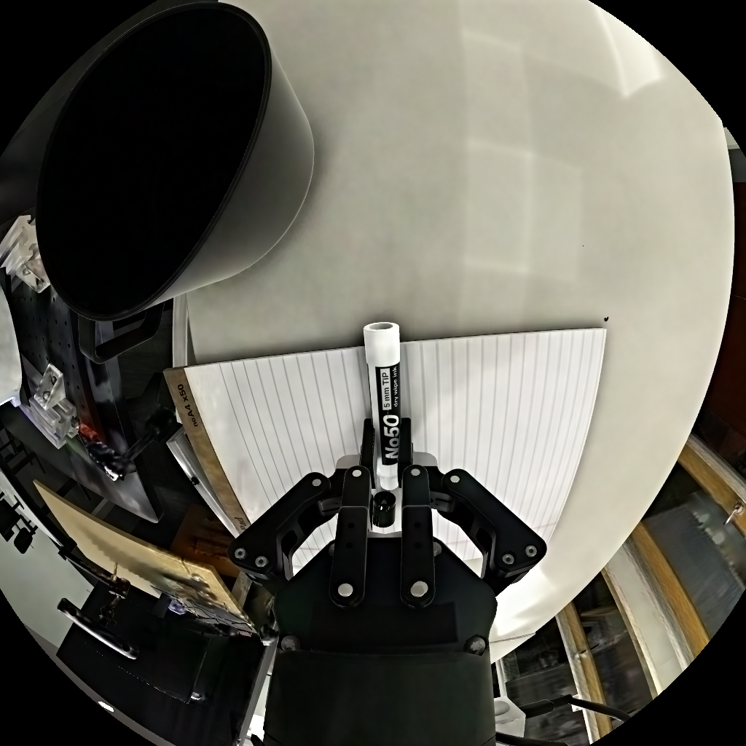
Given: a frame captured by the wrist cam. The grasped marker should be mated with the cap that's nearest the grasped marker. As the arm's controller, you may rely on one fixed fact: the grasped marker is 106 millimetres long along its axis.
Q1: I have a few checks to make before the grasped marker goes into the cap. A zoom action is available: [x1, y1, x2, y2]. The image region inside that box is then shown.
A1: [330, 410, 430, 510]
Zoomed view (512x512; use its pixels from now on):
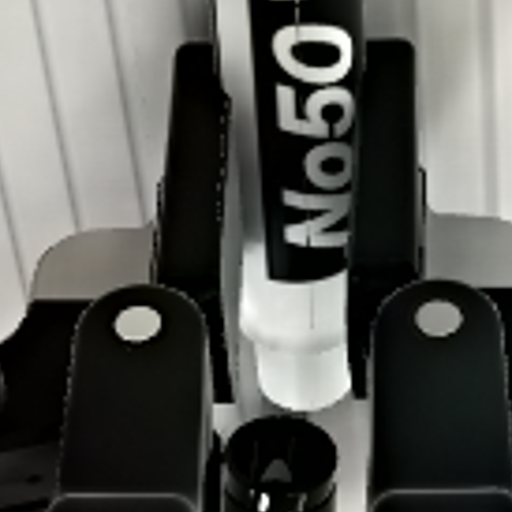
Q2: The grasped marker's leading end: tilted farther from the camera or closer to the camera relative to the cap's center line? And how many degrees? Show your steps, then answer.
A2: Leading end at (305, 377)
50 mm back along its center line: (289, 62)
If it were straight, that would be at (335, 54)
The difference has a component of 9.1 px closer to the camera
At about 4.7 px/mm, that's 9.1 / 4.7 = 1.9 mm
Its rear end leans asin(1.9 / 50) = 2° that way, so its leading end points farther from the camera
Answer: 2° farther
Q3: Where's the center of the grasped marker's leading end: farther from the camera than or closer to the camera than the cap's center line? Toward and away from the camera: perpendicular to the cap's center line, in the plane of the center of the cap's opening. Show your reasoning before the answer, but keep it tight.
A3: Leading end at (305, 377), cap at (281, 453)
Gap along the axis ≈ 12.9 mm
Pushed straight in, it lands at (299, 444)
Its miss has a component of 9.9 px farther from the camera
Scale that way ≈ 5.25 px/mm
Offset = 9.9 / 5.25 = 1.9 mm
Answer: farther
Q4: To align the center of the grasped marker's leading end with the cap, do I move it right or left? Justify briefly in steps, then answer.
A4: Leading end at (305, 377), cap at (281, 453)
Gap along the axis ≈ 12.9 mm
Pushed straight in, it lands at (299, 444)
Its miss has a component of 17.1 px right
Scale that way ≈ 7.45 px/mm
Offset = 17.1 / 7.45 = 2.3 mm
Answer: left
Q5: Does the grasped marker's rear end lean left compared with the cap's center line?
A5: yes
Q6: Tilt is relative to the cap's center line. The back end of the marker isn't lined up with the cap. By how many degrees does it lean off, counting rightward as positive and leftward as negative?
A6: -6°
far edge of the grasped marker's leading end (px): (308, 345)
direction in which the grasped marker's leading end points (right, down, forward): [0.07, 0.91, 0.41]
